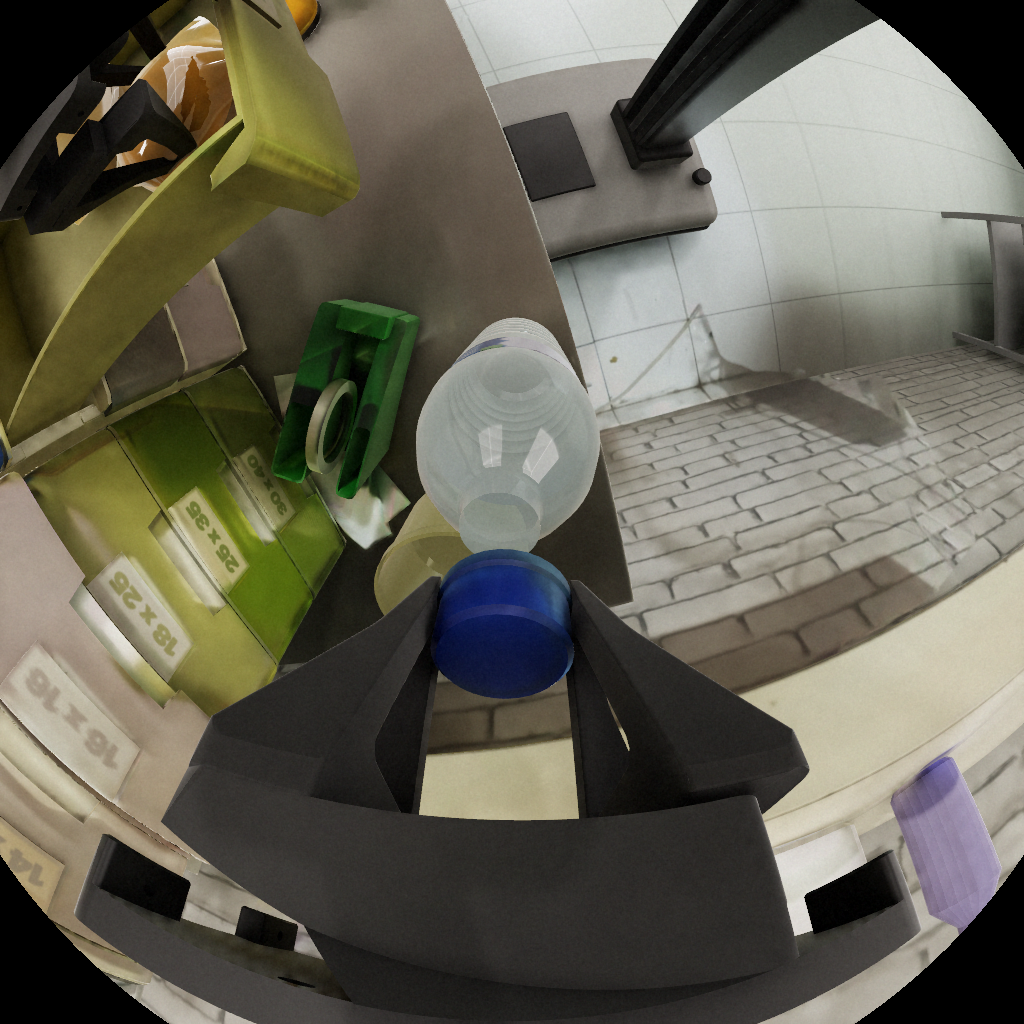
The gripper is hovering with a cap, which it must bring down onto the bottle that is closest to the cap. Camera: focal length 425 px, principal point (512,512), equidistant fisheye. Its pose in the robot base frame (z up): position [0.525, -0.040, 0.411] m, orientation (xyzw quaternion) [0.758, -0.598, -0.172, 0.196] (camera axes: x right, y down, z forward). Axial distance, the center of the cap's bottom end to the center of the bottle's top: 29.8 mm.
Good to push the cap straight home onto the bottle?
Not yet. Move the cap 3.2 mm left and 4.2 mm toward the camera. Then push it straight on.

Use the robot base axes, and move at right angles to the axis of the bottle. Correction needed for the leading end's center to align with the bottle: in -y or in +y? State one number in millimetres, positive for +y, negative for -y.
3.8

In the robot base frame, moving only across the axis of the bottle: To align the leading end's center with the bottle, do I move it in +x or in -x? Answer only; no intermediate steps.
+x

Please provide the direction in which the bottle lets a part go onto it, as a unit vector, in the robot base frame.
[0.00, 0.00, -1.00]

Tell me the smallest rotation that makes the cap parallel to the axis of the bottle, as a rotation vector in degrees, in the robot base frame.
[0, 0, 0]

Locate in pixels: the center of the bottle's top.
(499,529)

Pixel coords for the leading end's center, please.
(504,603)

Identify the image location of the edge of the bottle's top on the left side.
(458,525)

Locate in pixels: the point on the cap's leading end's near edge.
(509,549)

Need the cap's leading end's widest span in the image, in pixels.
133 px

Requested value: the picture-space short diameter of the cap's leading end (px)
98 px

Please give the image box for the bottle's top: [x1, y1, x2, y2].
[458, 492, 540, 561]

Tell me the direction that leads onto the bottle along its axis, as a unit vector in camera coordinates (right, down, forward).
[0.03, -0.50, 0.86]

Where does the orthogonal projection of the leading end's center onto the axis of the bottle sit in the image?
(493,590)
